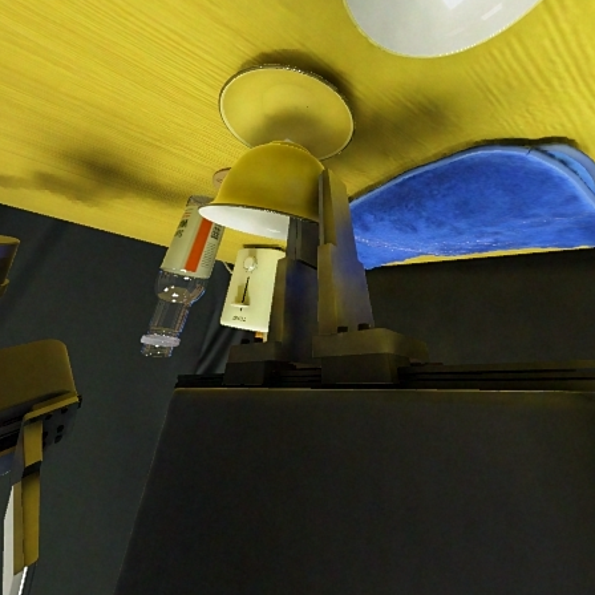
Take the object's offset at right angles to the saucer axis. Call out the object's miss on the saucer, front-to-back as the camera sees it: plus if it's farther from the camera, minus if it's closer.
+14.5 mm

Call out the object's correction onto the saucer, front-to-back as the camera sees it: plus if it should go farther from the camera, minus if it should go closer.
-14.5 mm

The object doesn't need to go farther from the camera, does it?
No, it doesn't.

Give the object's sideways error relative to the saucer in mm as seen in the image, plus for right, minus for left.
+5.5 mm

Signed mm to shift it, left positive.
5.5 mm

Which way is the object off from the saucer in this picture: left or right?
right

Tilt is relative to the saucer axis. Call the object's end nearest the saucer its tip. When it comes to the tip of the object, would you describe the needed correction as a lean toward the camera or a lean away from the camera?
Away
